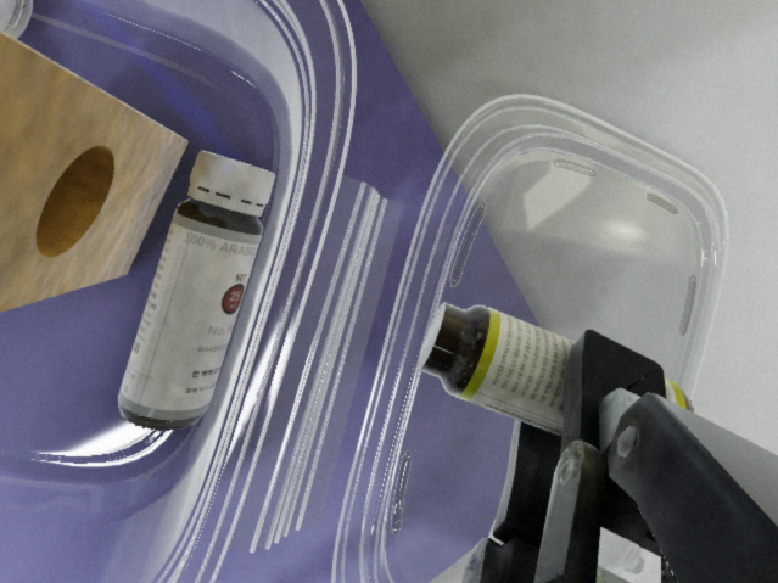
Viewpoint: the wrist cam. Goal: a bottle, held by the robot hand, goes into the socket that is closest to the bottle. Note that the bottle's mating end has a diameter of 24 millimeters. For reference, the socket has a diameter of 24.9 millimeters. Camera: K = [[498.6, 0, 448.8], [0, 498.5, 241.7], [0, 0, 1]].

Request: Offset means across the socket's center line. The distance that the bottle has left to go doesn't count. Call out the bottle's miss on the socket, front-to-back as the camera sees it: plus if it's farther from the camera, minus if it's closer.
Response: +5.0 mm
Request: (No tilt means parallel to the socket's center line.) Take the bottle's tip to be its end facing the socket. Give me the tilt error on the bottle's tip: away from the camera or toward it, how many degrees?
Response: Away from the camera, 8°
